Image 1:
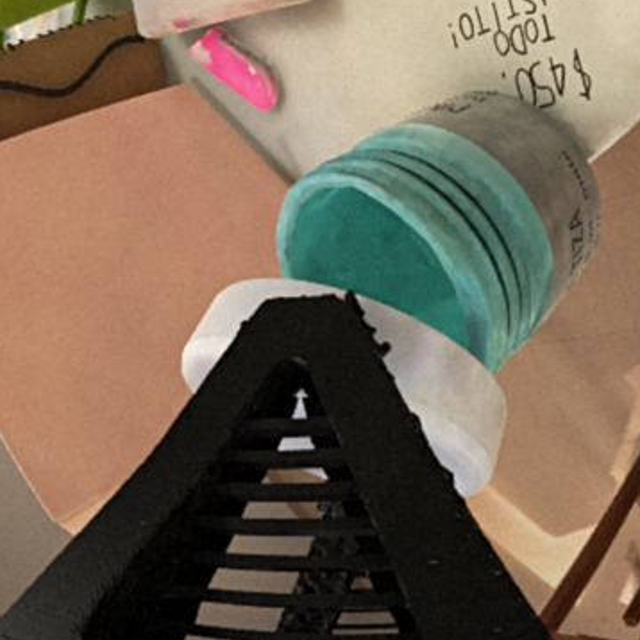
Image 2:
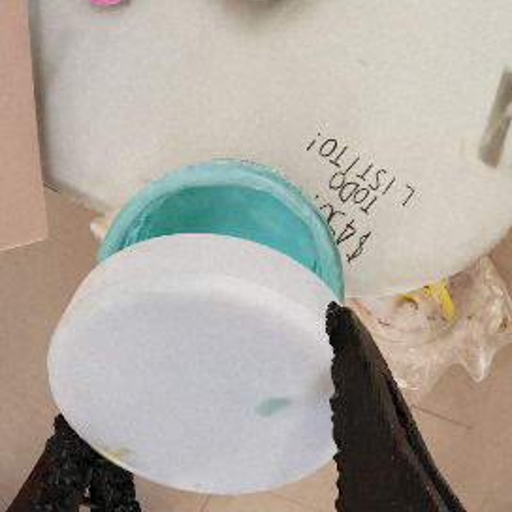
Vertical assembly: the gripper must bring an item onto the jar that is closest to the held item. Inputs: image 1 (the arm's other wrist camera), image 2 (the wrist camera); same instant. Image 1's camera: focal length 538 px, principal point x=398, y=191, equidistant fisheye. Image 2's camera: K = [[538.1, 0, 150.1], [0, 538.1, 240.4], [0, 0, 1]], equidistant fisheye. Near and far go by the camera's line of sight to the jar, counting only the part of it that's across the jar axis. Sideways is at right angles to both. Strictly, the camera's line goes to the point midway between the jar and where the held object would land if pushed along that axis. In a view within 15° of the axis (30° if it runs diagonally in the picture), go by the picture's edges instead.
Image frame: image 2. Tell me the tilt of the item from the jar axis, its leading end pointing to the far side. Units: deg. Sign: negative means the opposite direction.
-24.3
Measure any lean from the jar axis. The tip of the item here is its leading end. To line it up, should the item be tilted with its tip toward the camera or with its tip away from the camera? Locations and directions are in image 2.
Tilt it 24.3° with its tip away from the camera.
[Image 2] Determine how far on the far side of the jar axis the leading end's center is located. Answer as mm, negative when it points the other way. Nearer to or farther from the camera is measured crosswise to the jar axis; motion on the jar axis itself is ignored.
11.4
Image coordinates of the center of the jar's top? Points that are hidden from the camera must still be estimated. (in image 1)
x=366, y=302
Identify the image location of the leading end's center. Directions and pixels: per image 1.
x=352, y=378
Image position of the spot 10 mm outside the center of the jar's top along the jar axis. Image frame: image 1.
x=337, y=323
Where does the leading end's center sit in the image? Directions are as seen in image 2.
x=208, y=359
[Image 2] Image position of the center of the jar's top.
x=217, y=295
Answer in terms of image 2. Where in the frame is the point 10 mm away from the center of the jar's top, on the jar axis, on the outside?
x=214, y=304
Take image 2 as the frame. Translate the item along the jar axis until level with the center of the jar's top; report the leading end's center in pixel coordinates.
x=214, y=338
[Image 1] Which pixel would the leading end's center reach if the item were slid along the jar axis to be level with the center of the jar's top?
x=398, y=338
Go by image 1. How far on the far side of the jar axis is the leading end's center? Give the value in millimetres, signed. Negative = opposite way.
-0.6
